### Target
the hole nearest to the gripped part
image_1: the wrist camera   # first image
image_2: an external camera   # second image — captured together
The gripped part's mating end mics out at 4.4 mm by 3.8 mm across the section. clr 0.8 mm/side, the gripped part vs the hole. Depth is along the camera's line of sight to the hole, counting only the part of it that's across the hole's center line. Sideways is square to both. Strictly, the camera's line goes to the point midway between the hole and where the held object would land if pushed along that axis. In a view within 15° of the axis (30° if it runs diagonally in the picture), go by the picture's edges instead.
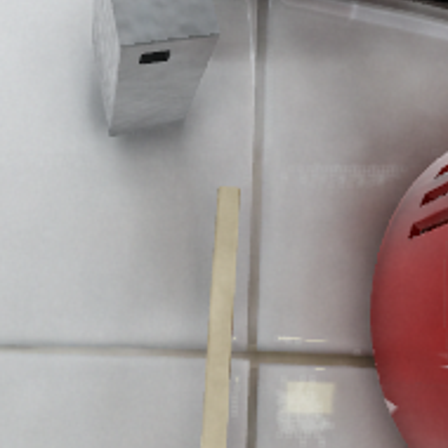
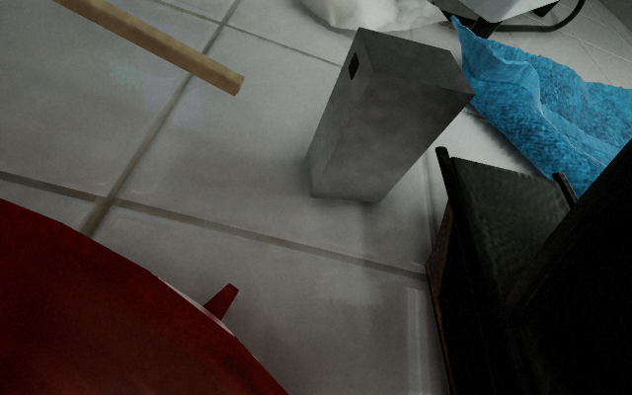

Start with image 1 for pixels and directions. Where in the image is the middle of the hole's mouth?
(155, 57)
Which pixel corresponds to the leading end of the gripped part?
(229, 191)
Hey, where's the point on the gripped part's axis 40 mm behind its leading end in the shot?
(216, 390)
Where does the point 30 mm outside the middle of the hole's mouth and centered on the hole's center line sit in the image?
(184, 200)
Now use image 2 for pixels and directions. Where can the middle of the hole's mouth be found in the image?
(353, 66)
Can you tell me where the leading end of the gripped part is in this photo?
(240, 87)
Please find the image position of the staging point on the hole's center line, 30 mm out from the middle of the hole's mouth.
(236, 40)
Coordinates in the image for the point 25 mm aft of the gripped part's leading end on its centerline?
(127, 25)
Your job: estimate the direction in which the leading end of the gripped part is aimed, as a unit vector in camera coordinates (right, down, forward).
[0.87, 0.41, 0.28]
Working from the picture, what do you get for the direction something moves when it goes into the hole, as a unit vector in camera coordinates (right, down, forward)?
[0.95, 0.06, 0.31]
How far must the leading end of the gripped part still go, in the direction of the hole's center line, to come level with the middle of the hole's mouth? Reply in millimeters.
29 mm
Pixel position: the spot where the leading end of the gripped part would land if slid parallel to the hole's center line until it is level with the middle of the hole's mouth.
(352, 106)
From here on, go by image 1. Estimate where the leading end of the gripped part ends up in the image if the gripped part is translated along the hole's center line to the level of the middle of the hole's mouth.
(200, 61)
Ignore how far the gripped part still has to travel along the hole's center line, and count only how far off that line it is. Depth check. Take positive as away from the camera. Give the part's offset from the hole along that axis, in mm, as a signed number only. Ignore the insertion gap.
+7
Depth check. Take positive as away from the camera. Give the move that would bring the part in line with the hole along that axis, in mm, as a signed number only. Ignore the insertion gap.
-7
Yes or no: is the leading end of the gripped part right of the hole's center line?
yes
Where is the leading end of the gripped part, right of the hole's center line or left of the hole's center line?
right
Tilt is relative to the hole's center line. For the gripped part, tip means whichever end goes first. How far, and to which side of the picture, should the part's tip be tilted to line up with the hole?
14° to the left
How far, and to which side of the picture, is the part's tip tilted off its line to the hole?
14° to the right
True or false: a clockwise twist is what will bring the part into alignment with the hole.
True
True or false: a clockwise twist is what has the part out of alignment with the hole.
False
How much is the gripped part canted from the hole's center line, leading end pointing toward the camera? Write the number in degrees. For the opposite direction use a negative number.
-14
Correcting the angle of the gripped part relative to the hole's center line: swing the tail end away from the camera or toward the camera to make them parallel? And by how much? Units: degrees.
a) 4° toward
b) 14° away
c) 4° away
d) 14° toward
b
